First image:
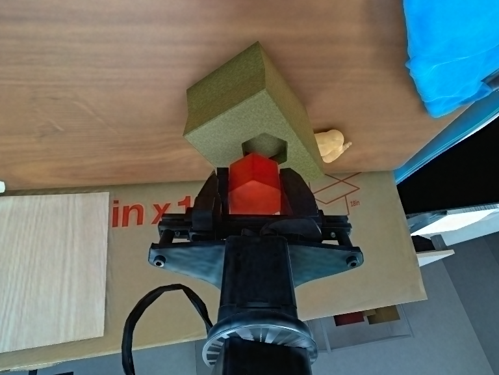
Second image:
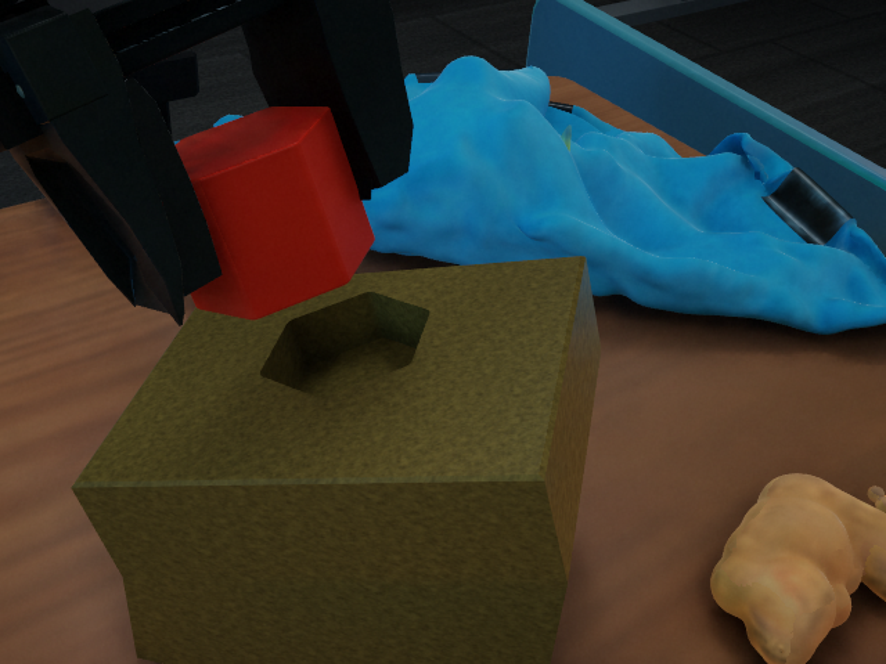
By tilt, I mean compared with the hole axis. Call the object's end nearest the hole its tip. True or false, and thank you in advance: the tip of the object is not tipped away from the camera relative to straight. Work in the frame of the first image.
False
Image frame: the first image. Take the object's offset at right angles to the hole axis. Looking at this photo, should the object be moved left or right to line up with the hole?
It should be moved right.
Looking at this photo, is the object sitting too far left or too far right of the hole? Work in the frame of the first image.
It's sitting too far left.
